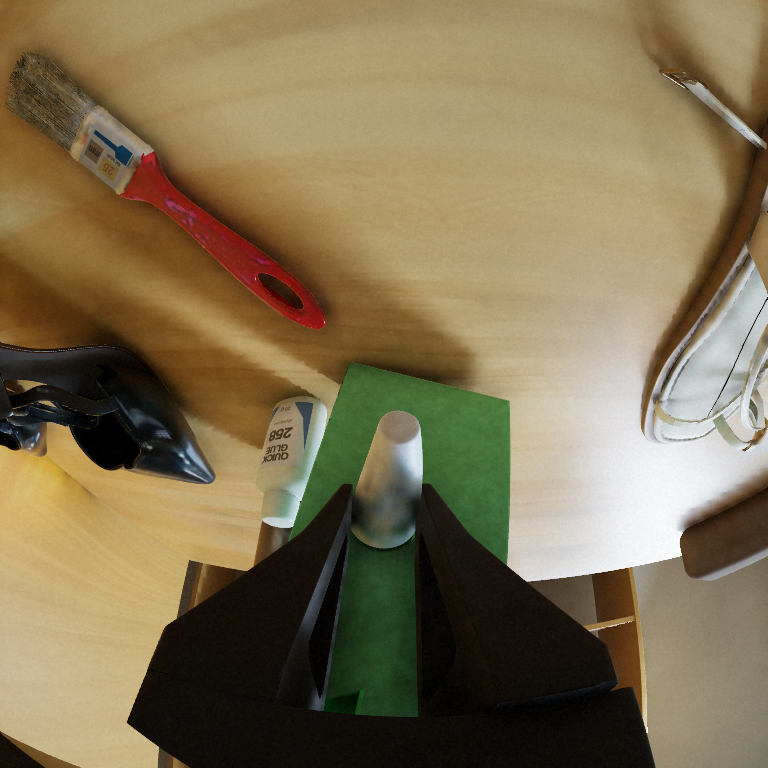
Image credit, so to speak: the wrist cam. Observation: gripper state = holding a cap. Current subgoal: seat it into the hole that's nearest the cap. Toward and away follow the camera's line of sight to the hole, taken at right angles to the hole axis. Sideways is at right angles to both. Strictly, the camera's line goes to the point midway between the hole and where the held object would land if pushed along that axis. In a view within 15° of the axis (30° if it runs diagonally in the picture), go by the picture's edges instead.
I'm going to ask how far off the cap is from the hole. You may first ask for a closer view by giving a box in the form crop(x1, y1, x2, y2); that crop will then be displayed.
crop(230, 400, 510, 680)
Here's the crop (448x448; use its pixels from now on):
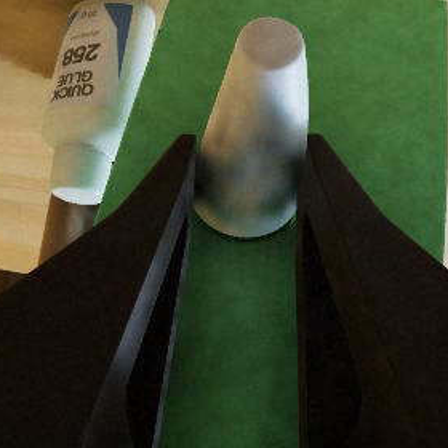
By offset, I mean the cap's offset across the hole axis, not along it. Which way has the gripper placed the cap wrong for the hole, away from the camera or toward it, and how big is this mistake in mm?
Toward the camera, 4.7 mm.
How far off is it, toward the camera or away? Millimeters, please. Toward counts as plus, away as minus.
+4.7 mm
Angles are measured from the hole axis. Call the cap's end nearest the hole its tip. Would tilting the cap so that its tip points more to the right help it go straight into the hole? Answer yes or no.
no
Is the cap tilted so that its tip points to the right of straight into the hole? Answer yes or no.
yes
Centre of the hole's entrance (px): [243, 185]
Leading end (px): [244, 189]
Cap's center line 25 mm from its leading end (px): [253, 140]
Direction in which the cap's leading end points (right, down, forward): [-0.07, 0.65, 0.76]
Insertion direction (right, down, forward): [-0.14, 0.64, 0.76]
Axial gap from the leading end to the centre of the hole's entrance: 9.7 mm
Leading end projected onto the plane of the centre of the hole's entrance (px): [238, 203]
